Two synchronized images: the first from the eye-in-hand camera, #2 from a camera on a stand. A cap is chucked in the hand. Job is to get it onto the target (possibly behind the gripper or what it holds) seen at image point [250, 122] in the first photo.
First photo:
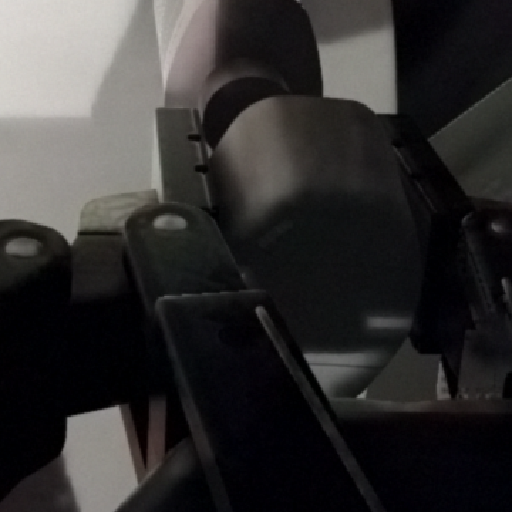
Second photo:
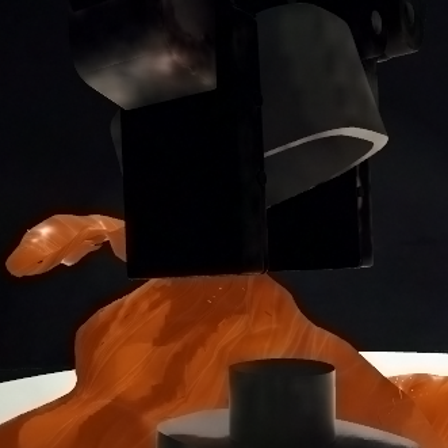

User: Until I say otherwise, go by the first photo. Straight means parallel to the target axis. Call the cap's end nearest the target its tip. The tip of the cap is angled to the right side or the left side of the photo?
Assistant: It is angled to the right side.
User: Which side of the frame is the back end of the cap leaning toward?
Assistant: Left
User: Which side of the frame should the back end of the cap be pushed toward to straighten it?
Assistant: Right
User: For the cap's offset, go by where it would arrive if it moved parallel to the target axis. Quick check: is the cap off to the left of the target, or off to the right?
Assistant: It's off to the right.
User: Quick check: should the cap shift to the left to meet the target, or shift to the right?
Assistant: It should shift to the left.
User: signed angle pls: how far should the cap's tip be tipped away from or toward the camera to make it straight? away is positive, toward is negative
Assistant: +18.7°
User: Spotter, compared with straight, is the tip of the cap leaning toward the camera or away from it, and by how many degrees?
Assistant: Toward the camera, 18.7°
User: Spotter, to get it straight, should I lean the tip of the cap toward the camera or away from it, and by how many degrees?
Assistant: Away from the camera, 18.7°
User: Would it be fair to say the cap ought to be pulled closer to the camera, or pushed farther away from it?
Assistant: pulled
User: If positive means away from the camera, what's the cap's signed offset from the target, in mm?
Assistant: +4 mm
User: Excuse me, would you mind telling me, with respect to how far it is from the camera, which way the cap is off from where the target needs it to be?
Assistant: Too far from the camera
